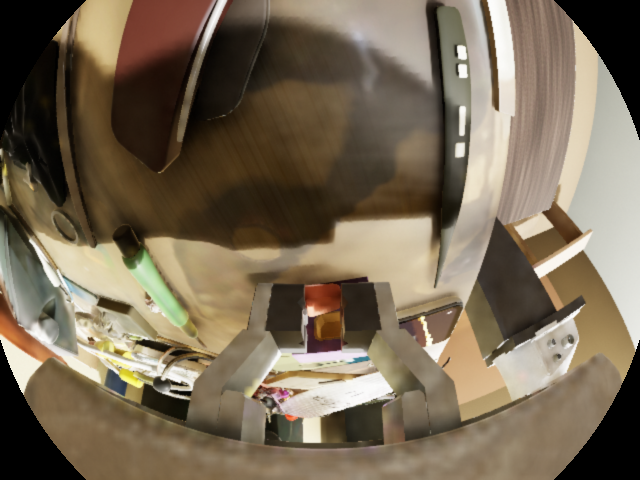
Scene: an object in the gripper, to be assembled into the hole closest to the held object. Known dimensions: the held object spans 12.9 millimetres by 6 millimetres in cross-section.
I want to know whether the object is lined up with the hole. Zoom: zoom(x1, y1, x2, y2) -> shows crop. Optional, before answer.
zoom(290, 270, 400, 380)
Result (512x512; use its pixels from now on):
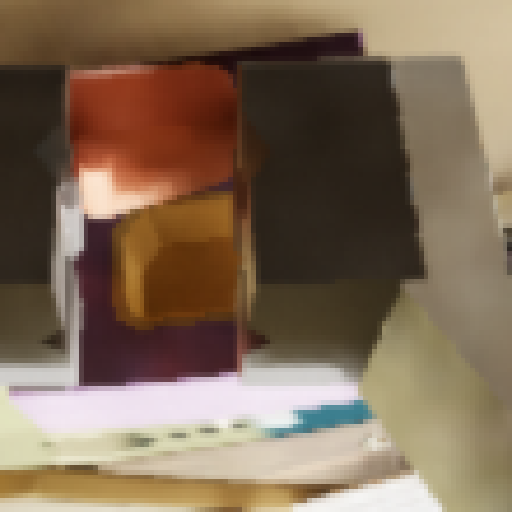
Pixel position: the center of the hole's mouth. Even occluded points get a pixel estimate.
[224, 253]
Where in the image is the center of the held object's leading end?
[155, 173]
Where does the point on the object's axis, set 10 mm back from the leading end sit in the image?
[144, 112]
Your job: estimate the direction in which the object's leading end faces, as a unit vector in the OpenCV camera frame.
[0.09, 0.66, 0.74]
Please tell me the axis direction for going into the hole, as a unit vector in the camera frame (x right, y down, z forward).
[0.20, 0.69, 0.69]
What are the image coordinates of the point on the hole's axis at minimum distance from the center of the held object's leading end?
[194, 165]
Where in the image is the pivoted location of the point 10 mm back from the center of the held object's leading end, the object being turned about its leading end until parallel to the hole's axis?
[128, 106]
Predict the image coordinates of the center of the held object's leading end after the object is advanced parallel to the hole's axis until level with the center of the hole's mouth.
[191, 260]
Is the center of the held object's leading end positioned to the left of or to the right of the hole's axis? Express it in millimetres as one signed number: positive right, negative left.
-3.0
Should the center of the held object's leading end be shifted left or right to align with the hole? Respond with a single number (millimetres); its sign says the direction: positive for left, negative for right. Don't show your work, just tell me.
-3.0
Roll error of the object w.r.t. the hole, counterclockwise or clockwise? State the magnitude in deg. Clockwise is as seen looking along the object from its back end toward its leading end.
13° counterclockwise
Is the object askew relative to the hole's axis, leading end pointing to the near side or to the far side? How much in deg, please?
5° to the far side
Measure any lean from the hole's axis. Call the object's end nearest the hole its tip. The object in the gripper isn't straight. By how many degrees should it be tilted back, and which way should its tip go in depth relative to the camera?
5°, tip toward the camera
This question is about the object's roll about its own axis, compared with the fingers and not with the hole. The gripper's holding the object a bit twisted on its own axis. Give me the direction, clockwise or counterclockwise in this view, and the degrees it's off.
Counterclockwise, 16°
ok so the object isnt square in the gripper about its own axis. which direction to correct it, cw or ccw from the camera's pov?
cw
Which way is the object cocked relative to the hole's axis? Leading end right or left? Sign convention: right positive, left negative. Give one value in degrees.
-5
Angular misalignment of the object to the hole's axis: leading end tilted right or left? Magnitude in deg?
5° left
